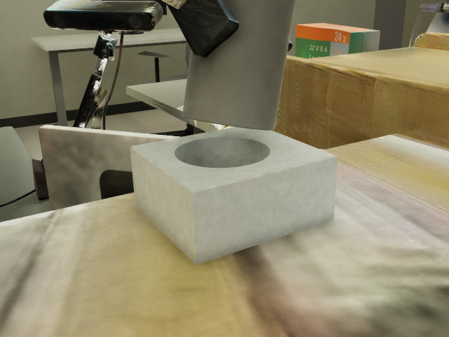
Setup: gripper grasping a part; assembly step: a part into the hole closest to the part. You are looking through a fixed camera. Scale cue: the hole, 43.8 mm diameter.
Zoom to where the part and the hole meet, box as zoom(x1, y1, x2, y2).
zoom(130, 0, 370, 240)
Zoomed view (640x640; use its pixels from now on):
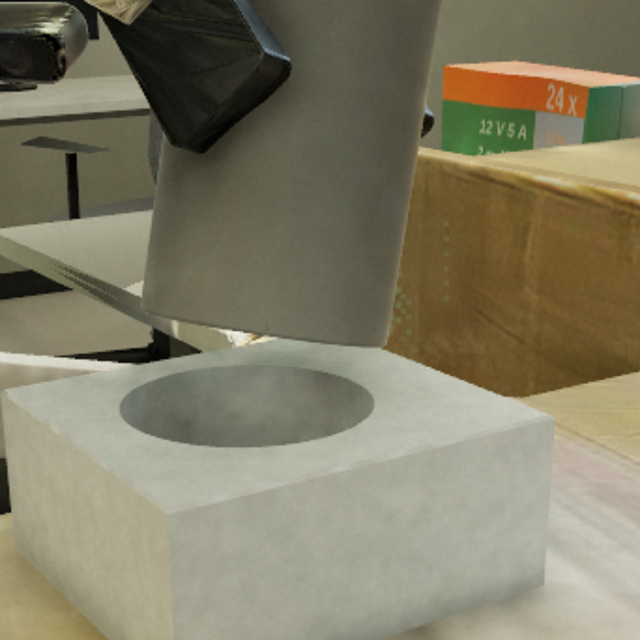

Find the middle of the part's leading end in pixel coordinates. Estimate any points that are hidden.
(263, 328)

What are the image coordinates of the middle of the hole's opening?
(246, 402)

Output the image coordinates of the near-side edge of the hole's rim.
(246, 447)

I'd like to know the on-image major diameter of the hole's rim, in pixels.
255 px

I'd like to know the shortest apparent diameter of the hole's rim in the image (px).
82 px

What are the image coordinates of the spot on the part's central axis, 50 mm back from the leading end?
(306, 31)

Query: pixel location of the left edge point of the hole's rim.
(119, 405)

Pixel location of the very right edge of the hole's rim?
(374, 400)

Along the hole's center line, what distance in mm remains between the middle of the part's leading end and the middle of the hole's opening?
11 mm

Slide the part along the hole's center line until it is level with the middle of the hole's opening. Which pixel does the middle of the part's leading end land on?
(264, 391)

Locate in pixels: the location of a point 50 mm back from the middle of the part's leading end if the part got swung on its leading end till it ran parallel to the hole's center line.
(257, 24)

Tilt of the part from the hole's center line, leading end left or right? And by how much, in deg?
Left, 10°

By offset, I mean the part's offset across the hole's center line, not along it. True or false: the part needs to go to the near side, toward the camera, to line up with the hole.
True

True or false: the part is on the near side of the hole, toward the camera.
False

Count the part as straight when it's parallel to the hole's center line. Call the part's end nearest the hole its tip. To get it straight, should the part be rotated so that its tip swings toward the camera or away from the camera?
Away from the camera
